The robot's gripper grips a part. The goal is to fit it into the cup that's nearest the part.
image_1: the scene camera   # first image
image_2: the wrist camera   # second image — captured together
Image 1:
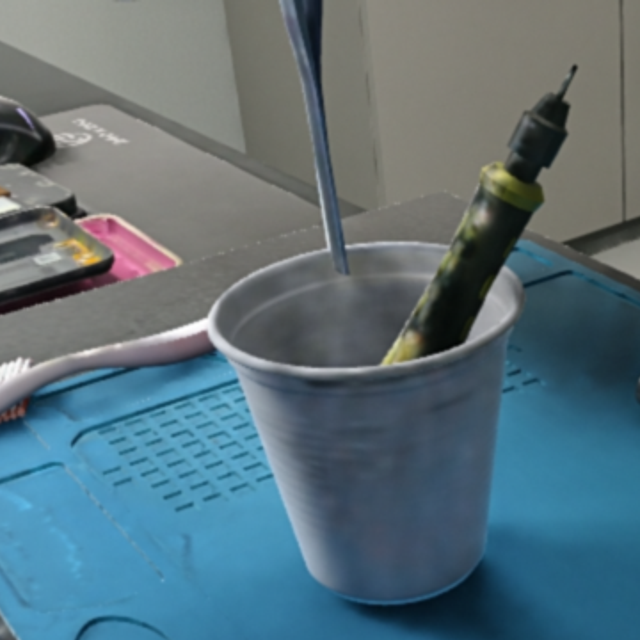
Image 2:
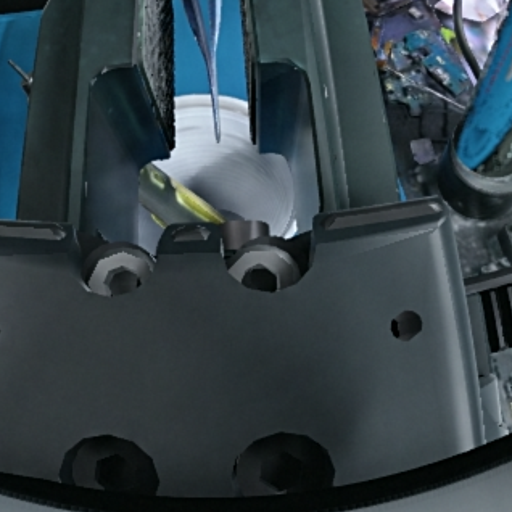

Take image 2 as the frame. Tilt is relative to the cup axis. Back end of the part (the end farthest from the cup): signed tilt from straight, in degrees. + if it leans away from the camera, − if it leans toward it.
-4°

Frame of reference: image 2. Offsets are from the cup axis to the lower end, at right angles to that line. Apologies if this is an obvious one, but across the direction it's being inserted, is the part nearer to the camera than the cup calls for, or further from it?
further

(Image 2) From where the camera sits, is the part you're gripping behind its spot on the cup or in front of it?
Behind

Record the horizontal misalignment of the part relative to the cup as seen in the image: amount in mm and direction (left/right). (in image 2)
10 mm right
